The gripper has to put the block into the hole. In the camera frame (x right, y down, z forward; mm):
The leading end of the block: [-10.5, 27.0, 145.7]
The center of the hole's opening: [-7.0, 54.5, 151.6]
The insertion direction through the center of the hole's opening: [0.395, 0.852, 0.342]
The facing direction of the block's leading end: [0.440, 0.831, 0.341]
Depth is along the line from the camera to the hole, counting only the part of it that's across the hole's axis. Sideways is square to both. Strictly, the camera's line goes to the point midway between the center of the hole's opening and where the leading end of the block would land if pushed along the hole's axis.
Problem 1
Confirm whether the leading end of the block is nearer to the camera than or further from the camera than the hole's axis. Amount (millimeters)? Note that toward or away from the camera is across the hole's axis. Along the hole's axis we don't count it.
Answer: further, 1.8 mm
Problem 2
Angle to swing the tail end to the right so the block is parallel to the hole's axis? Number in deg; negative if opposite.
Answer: 3
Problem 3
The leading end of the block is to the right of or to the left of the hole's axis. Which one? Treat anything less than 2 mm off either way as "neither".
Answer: right
